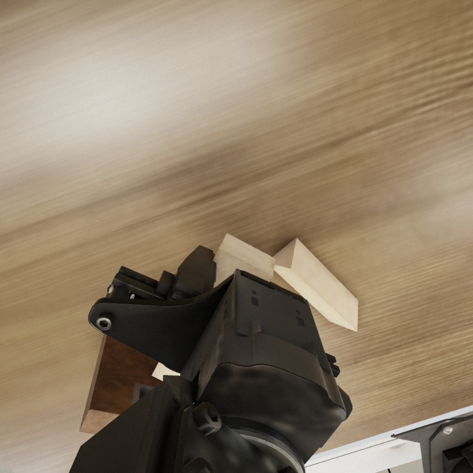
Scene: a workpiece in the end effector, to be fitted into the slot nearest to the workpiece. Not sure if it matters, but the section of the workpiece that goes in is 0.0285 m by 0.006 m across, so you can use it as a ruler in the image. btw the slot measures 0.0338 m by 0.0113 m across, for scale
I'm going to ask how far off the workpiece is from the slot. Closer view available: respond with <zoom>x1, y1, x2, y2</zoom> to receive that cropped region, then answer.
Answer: <zoom>70, 253, 290, 473</zoom>
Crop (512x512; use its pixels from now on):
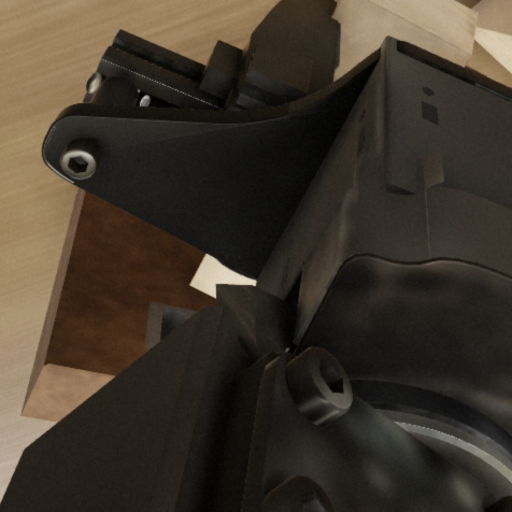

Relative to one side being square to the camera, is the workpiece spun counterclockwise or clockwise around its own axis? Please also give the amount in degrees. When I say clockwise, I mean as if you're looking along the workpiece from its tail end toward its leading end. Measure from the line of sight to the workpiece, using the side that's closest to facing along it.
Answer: Counterclockwise, 5.5 degrees

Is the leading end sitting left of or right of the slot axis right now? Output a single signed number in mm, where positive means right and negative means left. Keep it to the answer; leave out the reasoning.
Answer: -0.3

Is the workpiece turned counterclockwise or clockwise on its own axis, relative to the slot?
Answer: Clockwise

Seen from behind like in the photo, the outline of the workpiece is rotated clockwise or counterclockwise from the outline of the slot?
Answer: clockwise

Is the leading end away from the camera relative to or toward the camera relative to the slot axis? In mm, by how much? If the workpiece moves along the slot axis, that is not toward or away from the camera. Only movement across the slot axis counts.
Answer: Toward, 2.9 mm

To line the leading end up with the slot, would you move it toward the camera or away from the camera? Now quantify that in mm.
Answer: Away, 2.9 mm

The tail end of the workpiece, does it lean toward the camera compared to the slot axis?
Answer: No

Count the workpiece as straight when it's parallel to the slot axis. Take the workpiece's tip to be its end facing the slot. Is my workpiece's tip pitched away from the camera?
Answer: No.

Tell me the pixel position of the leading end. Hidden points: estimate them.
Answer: [243, 308]

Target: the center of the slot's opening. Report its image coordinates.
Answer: [226, 340]

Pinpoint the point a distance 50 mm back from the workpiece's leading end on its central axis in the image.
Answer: [331, 151]

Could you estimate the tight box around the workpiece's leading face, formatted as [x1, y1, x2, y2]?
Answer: [188, 276, 297, 340]

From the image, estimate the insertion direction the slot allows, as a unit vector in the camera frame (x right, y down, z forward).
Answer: [-0.44, 0.81, 0.38]

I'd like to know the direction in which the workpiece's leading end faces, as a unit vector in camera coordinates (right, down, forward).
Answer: [-0.45, 0.83, 0.33]

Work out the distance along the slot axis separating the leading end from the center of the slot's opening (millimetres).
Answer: 15.1 mm

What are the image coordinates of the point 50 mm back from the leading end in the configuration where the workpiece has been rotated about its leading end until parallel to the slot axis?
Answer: [329, 158]

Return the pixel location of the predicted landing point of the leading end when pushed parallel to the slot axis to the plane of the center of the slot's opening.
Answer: [220, 348]

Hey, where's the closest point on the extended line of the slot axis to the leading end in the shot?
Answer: [249, 300]
